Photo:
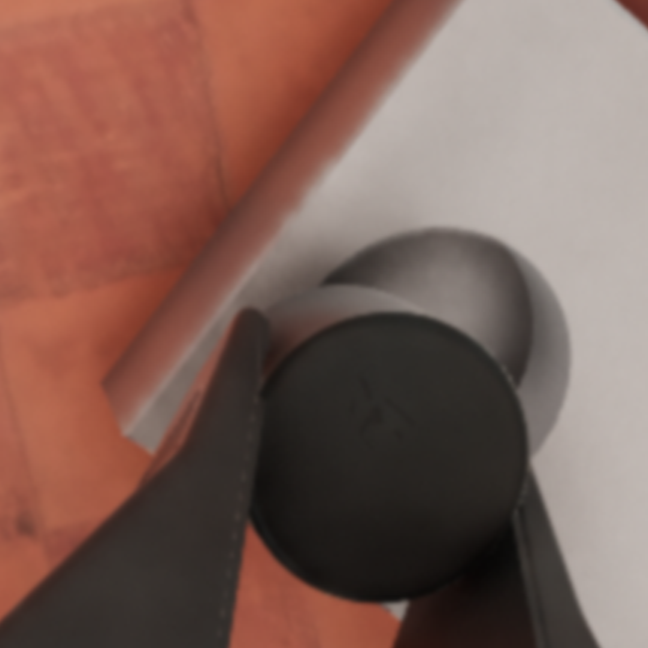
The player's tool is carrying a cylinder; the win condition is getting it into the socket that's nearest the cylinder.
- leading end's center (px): (337, 416)
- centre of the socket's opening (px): (429, 374)
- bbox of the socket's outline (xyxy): [283, 227, 570, 514]
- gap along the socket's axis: 4.5 mm
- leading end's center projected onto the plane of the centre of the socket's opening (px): (327, 403)
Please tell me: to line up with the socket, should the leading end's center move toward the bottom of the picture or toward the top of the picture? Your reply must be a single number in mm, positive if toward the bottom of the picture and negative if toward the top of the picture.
-2.4
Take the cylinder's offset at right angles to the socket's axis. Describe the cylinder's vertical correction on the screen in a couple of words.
Move it up
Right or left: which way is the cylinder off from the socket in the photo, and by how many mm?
Left, 11.7 mm
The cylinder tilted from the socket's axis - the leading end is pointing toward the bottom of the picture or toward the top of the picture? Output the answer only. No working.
down
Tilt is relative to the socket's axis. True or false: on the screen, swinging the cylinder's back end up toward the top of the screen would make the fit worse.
True
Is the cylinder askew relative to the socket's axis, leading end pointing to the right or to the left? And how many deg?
0.9° right
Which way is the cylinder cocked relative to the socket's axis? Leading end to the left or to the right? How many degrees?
0.9° right
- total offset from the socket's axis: 11.9 mm
